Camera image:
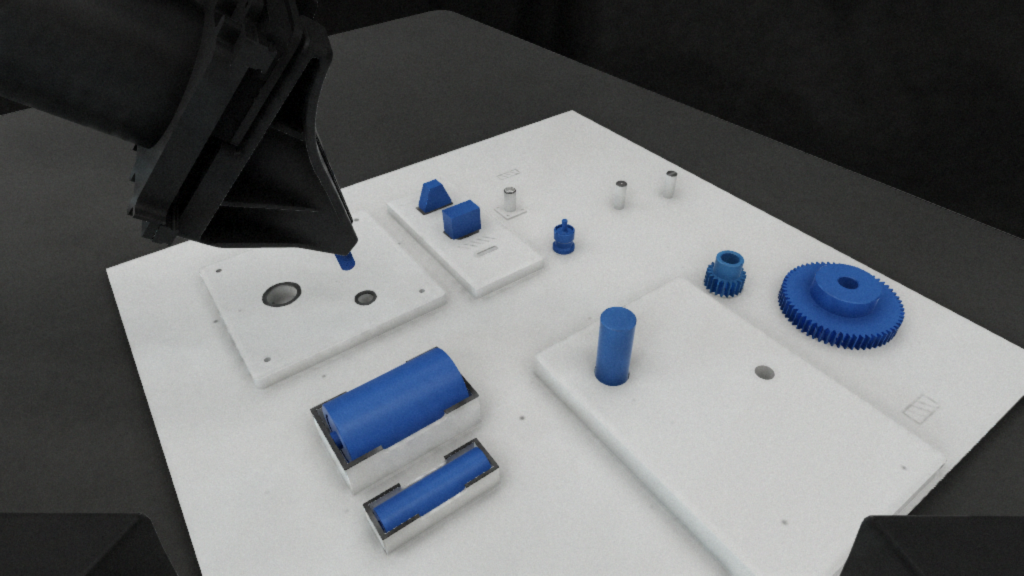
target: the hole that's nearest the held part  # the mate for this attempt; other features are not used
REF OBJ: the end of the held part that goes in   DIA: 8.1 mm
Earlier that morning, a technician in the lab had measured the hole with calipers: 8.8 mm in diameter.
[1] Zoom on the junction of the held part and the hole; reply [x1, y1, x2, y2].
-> [300, 230, 400, 330]
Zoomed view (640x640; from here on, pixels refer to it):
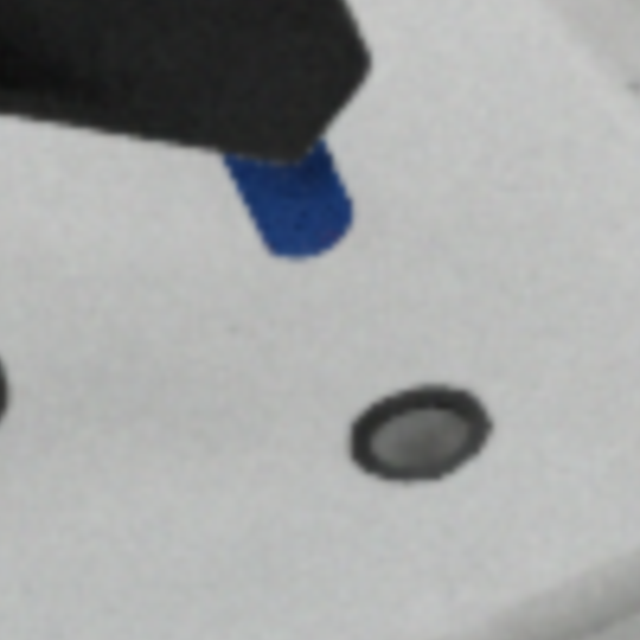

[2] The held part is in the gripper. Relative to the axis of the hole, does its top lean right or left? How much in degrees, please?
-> 6° left

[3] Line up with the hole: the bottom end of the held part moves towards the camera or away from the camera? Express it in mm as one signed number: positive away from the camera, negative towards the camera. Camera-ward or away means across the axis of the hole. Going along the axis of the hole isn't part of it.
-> 1.3

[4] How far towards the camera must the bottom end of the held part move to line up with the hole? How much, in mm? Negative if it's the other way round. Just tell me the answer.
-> -1.3

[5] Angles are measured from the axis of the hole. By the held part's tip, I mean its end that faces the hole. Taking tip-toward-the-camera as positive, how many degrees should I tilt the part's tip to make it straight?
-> 10 degrees

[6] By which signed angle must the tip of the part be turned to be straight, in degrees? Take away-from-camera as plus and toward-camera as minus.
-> -10°

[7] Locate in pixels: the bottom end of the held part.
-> (307, 223)

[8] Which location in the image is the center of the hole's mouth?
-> (419, 433)

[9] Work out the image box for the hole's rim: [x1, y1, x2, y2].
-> [369, 400, 469, 466]

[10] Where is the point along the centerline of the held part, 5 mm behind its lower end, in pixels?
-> (290, 185)

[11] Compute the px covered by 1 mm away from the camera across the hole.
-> 7.2

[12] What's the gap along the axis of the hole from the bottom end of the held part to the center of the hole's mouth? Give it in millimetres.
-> 26.2 mm

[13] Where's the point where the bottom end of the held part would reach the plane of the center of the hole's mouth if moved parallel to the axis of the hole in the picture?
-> (365, 455)
